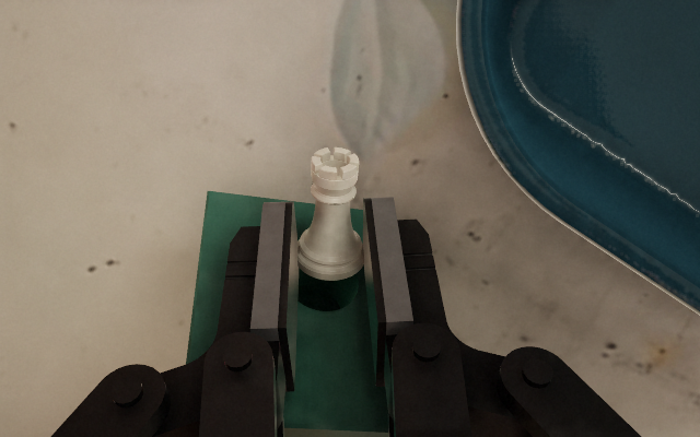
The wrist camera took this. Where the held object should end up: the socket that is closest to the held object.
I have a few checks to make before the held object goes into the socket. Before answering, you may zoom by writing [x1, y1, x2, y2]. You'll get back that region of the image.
[230, 130, 460, 360]
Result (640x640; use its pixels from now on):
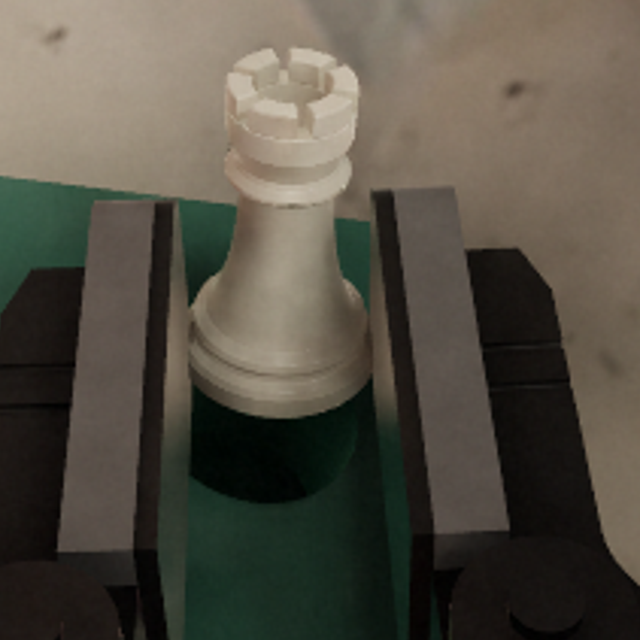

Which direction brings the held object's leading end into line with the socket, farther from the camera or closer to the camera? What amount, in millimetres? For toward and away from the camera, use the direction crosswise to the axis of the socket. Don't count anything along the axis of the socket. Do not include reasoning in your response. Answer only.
Closer, 2.6 mm

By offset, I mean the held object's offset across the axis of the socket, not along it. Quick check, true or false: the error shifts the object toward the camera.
False

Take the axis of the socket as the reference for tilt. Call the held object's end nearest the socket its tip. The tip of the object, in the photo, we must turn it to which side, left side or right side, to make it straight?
left

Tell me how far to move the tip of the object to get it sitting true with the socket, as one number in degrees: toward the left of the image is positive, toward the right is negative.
13°

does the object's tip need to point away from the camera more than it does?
yes

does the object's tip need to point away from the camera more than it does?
yes
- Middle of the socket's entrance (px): (256, 413)
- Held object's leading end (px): (277, 357)
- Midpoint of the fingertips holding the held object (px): (278, 329)
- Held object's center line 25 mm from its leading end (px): (290, 121)
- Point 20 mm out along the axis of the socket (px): (307, 276)
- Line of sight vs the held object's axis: 49°
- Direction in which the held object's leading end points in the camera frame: [-0.06, 0.79, 0.60]
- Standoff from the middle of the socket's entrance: 5.4 mm
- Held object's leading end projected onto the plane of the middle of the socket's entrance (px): (265, 391)
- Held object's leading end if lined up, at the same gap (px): (269, 379)
